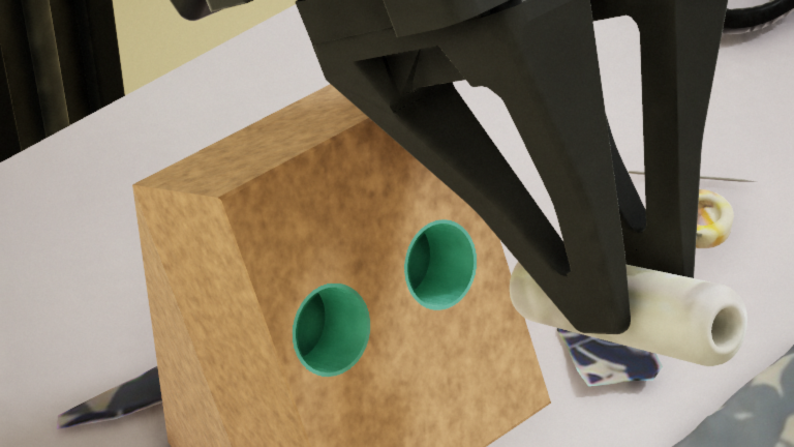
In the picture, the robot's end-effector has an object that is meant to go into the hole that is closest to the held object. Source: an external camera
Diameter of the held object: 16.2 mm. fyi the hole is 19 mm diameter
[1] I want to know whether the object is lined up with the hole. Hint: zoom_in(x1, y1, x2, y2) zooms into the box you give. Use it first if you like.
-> zoom_in(310, 27, 730, 447)
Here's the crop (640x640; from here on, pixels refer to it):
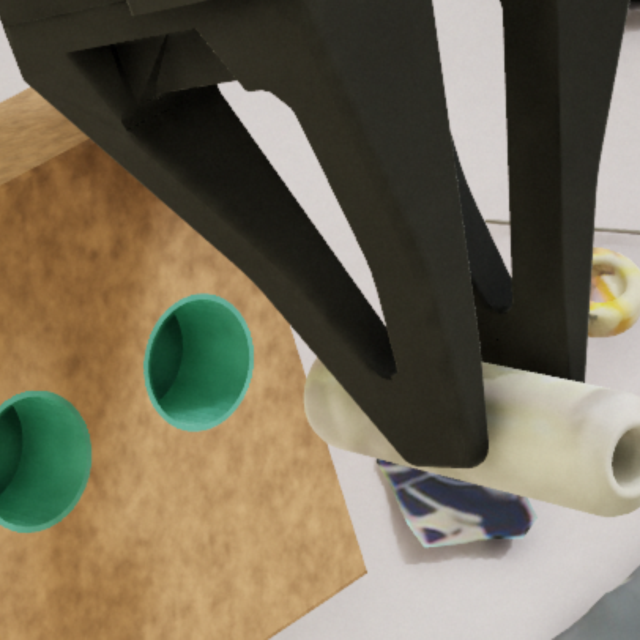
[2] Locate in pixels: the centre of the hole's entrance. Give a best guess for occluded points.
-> (199, 362)
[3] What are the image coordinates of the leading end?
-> (337, 389)
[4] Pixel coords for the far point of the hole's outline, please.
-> (248, 371)
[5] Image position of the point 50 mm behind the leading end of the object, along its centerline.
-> (588, 448)
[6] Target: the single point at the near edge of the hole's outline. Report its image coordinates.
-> (149, 353)
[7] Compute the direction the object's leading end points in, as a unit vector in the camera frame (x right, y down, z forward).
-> [-0.59, -0.13, 0.80]
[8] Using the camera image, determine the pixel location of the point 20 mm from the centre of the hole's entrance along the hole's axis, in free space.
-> (283, 377)
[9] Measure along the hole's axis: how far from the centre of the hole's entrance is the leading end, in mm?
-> 27 mm
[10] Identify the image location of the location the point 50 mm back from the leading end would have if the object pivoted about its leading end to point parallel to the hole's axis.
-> (587, 433)
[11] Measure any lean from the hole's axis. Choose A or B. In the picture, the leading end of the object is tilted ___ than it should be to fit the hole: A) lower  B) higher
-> B
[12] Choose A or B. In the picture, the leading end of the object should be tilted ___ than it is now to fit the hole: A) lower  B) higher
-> A
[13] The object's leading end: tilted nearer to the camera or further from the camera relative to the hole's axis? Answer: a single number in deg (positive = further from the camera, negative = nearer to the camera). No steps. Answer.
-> -1
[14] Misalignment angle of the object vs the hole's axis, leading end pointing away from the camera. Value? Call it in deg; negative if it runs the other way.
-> -1
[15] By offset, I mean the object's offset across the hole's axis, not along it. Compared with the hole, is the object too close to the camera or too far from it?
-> Too far
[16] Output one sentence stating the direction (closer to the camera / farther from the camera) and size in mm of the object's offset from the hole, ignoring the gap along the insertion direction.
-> The object is 5 mm farther from the camera.
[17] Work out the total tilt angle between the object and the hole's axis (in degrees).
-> 2°
